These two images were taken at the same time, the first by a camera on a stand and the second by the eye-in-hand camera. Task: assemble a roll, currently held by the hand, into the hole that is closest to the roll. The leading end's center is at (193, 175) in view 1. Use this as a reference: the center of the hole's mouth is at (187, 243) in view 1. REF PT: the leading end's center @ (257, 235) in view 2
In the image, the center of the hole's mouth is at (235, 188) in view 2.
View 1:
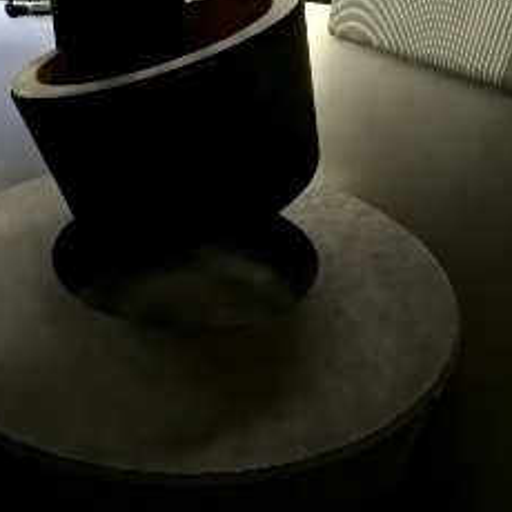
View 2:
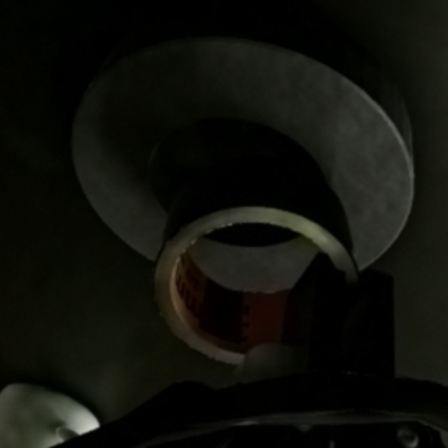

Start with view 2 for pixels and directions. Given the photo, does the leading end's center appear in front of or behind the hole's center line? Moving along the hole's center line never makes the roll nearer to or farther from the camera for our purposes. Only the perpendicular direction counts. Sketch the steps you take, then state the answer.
View 2: leading end at (257, 235), hole at (235, 188)
View 1: leading end at (193, 175), hole at (187, 243)
Let g be the gap along the axis, d the offset away from view 2's camera, and s the offset to the right in view 2
s ≈ 8.1 mm
In view 2 it looks 10.5 mm out along the axis: 0.72 g + 0.69 d - 0.02 s = 10.5
In view 1 it looks 0.7 mm across the axis (right is positive): 0.86 d - 0.51 s = 0.7
Solving: g = 9.4 mm, d = 5.6 mm
=> Behind

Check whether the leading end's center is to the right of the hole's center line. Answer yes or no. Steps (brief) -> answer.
Leading end at (257, 235), hole at (235, 188)
Gap along the axis ≈ 9.3 mm
Pushed straight in, it lands at (262, 209)
Its miss has a component of 30.4 px to the right
Scale that way ≈ 3.75 px/mm
Offset = 30.4 / 3.75 = 8.1 mm
=> Yes

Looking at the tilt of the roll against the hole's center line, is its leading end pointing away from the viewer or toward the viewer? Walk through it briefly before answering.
Leading end at (257, 235)
20 mm back along its center line: (254, 278)
If it were straight, that would be at (245, 296)
The difference has a component of 15.5 px toward the viewer
At about 2.42 px/mm, that's 15.5 / 2.42 = 6.4 mm
Its back end leans asin(6.4 / 20) = 19° that way, so its leading end points away from the viewer
=> Away

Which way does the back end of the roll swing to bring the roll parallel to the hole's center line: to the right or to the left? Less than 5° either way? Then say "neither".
neither
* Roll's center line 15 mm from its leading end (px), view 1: (169, 100)
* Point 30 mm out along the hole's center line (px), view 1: (193, 68)
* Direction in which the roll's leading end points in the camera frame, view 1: [0.26, 0.74, 0.62]
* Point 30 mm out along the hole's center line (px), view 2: (213, 277)
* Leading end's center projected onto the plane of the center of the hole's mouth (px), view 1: (191, 219)

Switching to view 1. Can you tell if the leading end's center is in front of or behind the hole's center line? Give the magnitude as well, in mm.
Behind, 9.9 mm

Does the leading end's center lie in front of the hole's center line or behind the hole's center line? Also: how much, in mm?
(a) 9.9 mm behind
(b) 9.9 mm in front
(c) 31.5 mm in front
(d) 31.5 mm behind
a
